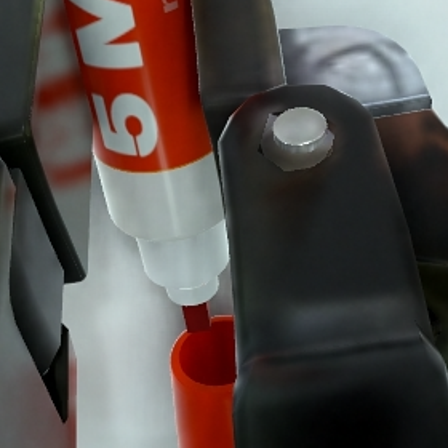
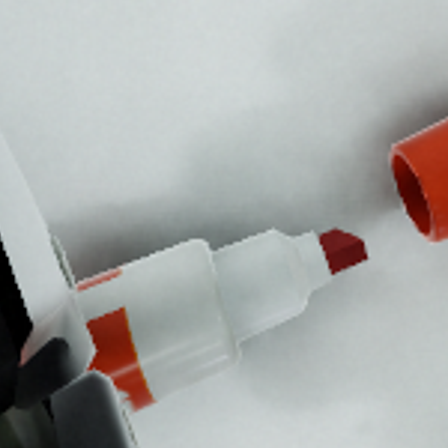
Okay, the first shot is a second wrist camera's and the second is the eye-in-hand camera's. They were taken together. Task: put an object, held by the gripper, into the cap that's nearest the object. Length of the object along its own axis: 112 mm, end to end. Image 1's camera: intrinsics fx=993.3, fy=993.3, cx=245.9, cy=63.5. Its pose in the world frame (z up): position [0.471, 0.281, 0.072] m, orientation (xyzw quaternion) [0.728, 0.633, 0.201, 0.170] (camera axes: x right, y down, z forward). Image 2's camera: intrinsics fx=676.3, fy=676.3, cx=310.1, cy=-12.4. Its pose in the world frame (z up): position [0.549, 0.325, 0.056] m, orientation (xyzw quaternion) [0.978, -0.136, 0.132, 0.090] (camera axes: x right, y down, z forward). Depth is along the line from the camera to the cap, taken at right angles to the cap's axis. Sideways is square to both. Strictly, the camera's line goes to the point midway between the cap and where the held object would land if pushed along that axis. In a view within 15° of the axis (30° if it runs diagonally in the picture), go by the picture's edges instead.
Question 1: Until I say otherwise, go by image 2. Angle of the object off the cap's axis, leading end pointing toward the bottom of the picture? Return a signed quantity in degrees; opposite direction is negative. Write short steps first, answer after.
Leading end at x=362, y=243
30 mm back along its center line: x=147, y=333
If it were straight, that would be at x=147, y=333
The difference has a component of 0.1 px toward the bottom of the picture
At about 8.48 px/mm, that's 0.1 / 8.48 = 0.0 mm
Its rear end leans asin(0.0 / 30) = 0° that way
=> 0
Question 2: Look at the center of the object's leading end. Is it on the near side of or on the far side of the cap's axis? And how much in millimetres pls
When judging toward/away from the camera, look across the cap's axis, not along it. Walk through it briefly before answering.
Image 2: leading end at x=362, y=243, cap at x=411, y=193
Image 1: leading end at x=199, y=323, cap at x=221, y=352
Let g be the gap along the axis, d the offset away from image 2's camera, and s the offset downward in image 2
s ≈ 3.6 mm
In image 2 it looks 8.9 mm out along the axis: 0.96 g + 0.27 d = 8.9
In image 1 it looks -2.1 mm across the axis (right is positive): -0.47 d - 0.88 s = -2.1
Solving: g = 9.9 mm, d = -2.3 mm
=> Near side, 2.3 mm
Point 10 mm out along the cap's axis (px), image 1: x=211, y=300
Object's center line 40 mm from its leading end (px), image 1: x=147, y=68
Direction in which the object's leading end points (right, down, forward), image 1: [0.12, 0.86, 0.50]
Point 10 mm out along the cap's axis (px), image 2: x=348, y=219
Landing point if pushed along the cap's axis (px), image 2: x=425, y=217
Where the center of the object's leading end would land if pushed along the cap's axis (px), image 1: x=209, y=374
